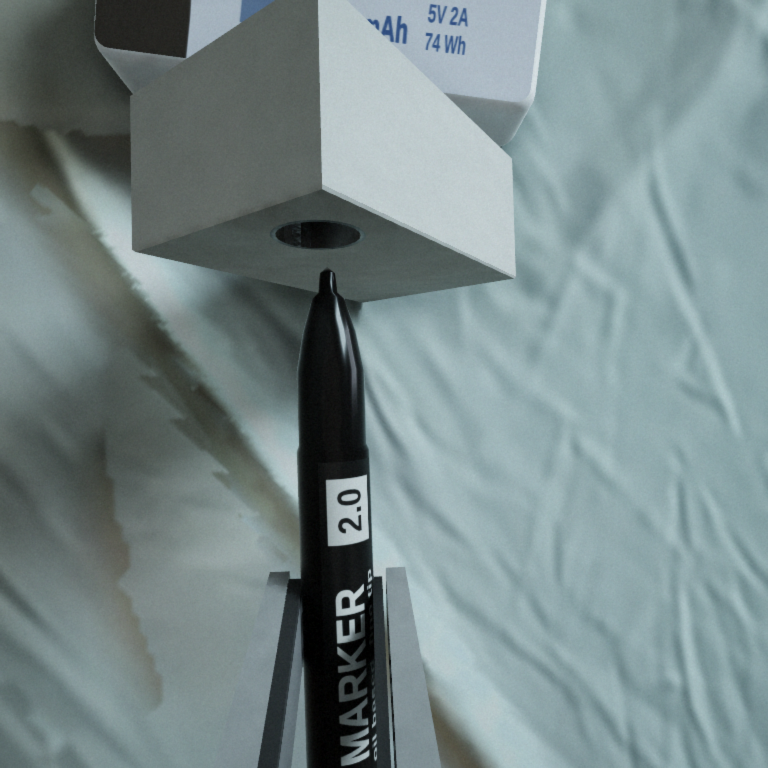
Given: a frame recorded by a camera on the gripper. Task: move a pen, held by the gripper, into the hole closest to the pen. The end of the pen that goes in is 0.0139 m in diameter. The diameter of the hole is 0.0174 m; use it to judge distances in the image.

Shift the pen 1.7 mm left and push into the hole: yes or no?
Yes. It's already straight, so go ahead.
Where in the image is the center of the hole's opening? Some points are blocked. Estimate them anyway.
(318, 236)
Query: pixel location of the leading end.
(327, 266)
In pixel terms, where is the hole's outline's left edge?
(275, 235)
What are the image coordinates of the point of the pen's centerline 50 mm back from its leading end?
(335, 507)
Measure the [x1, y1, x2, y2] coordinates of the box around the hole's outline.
[275, 221, 360, 248]
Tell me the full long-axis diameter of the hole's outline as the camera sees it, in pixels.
86 px
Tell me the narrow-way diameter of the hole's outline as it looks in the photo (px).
26 px
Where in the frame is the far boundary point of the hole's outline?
(318, 248)
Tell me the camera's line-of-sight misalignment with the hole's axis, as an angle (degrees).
73°
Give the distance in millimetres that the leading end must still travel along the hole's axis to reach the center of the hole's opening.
6.3 mm
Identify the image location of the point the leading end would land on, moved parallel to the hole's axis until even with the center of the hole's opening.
(326, 236)
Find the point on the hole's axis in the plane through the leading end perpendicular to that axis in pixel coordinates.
(319, 266)
